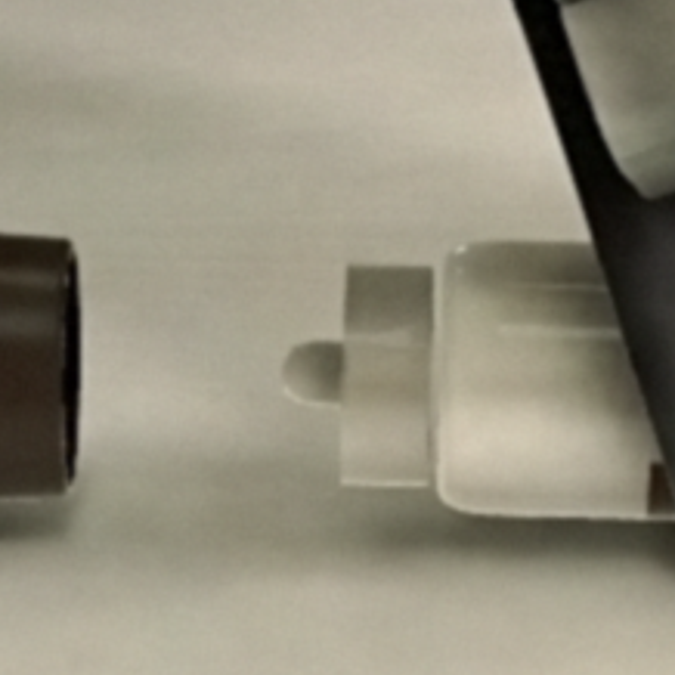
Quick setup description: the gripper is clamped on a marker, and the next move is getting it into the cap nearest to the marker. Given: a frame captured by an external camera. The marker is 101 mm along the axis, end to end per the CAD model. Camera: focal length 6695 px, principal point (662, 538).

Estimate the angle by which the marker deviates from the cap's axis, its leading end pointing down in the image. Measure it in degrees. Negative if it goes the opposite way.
-1
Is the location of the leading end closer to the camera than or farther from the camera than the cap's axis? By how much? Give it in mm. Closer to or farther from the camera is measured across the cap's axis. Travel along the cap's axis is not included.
Unclear from this view: probably between 9.0 mm closer and 2.0 mm farther. A closer look or another angle would help.
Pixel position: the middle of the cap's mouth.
(71, 368)
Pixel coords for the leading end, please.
(280, 372)
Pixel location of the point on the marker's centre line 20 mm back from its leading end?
(607, 380)
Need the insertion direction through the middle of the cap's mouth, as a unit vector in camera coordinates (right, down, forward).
[-1.00, -0.01, -0.02]
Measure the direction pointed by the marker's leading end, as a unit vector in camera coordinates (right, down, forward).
[-1.00, -0.02, -0.03]
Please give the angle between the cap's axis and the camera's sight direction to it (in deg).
86°
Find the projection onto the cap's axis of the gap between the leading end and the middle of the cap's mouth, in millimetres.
12.7 mm
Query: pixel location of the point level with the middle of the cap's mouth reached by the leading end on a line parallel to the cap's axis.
(71, 369)
